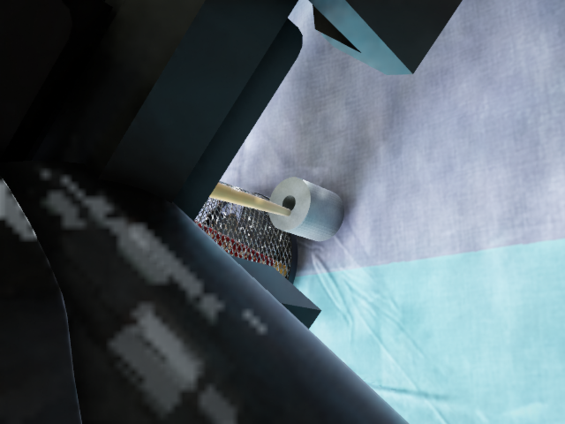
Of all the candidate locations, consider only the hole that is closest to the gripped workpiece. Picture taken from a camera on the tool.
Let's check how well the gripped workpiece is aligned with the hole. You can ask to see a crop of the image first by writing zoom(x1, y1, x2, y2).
zoom(230, 170, 330, 270)
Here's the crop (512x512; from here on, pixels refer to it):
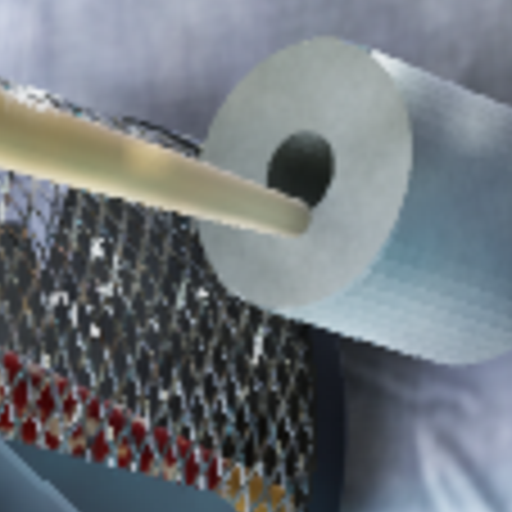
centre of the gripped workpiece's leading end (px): (297, 220)
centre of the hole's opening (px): (300, 173)
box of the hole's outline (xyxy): [266, 130, 334, 215]
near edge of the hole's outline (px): (331, 183)
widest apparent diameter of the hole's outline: 88 px
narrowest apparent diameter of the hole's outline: 65 px
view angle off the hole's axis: 42°
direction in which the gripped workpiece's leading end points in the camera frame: [0.43, 0.13, 0.89]
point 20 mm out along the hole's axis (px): (169, 126)
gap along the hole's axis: 4.9 mm
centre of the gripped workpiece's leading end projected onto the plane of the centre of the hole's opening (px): (328, 230)
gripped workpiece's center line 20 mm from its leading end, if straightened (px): (163, 174)

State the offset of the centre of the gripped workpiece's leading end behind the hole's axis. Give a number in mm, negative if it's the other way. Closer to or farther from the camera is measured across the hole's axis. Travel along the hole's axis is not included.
-6.2

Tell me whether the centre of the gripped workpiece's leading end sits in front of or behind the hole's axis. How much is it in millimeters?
6.2 mm in front

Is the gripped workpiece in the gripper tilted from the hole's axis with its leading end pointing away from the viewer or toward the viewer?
away

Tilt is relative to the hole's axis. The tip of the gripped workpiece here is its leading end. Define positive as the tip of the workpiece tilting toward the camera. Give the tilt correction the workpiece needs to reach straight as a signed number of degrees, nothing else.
16
